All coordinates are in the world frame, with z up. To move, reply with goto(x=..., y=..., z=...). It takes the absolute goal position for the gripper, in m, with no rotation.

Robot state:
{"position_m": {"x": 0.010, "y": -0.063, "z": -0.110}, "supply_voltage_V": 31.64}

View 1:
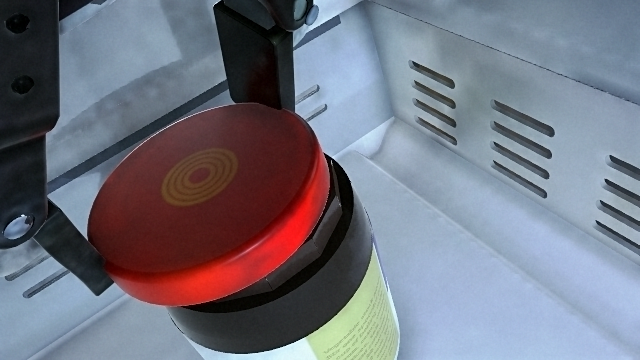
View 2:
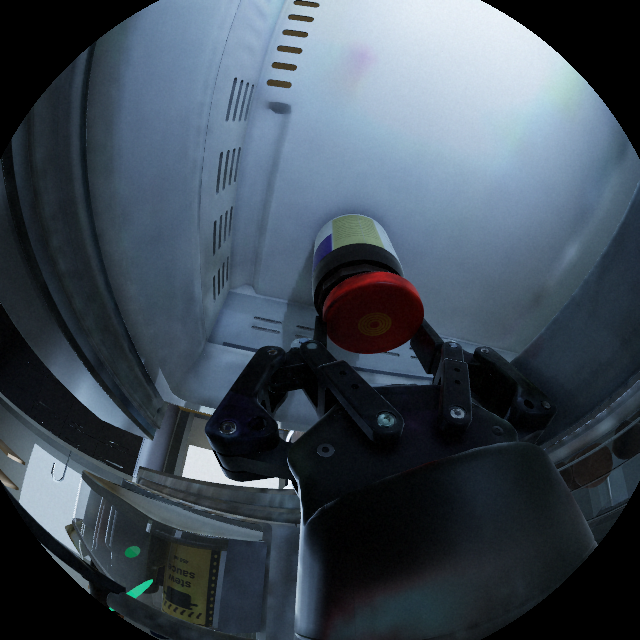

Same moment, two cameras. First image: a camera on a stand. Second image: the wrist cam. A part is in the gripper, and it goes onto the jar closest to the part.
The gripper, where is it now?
{"x": 0.010, "y": -0.063, "z": -0.110}
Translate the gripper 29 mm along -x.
goto(x=-0.019, y=-0.063, z=-0.110)
